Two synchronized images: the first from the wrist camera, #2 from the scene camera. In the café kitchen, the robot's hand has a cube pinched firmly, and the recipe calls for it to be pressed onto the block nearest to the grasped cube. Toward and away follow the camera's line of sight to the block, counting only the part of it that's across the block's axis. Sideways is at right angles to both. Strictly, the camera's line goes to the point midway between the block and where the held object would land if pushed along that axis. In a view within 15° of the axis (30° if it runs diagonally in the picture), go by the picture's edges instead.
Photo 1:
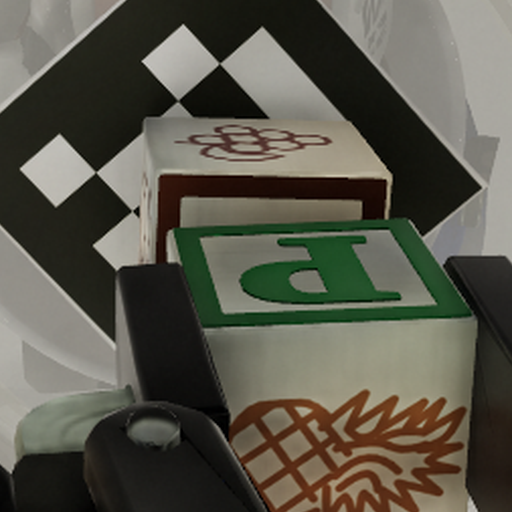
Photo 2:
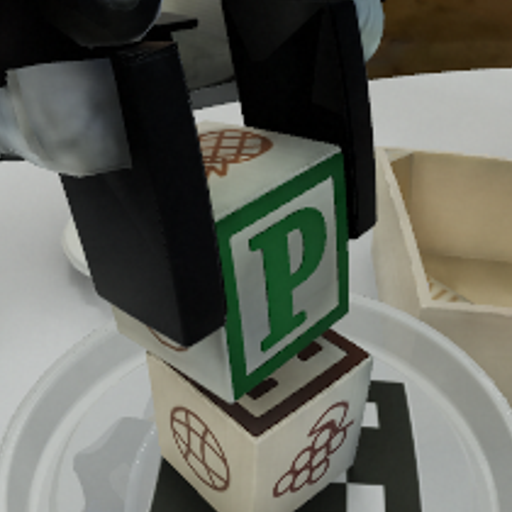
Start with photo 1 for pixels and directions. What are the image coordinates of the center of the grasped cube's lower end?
x=287, y=331
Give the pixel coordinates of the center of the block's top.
x=266, y=284
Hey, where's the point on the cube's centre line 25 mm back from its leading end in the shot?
x=325, y=429
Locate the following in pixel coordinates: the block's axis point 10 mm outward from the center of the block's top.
x=277, y=312
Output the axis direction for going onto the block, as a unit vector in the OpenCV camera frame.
[0.01, -0.28, 0.96]
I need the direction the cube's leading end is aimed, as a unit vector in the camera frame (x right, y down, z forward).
[-0.02, -0.34, 0.94]
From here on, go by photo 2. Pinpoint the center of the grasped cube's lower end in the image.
x=232, y=322
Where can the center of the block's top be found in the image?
x=259, y=350
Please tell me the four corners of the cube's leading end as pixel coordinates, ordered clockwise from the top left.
x=116, y=332, x=230, y=260, x=351, y=314, x=232, y=407
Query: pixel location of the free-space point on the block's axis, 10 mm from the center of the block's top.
x=259, y=302
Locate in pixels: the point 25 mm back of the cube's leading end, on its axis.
x=210, y=187
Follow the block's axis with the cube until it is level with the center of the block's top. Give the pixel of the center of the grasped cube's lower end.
x=233, y=343
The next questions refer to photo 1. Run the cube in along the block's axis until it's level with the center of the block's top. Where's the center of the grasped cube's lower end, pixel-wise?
x=282, y=318
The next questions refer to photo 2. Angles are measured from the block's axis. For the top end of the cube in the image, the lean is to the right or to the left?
left
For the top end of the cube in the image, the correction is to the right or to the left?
right
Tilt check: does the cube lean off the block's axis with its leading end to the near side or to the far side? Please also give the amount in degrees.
Near side, 1°
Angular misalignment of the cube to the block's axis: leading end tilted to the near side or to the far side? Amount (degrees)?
Near side, 1°
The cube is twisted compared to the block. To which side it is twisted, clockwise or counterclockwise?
Counterclockwise
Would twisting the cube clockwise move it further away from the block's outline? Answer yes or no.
No
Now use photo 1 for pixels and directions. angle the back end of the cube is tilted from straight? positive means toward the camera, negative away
-4°
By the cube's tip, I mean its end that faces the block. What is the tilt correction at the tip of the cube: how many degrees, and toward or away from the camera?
4° away from the camera
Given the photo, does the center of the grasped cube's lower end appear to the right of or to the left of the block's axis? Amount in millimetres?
Right, 0.3 mm
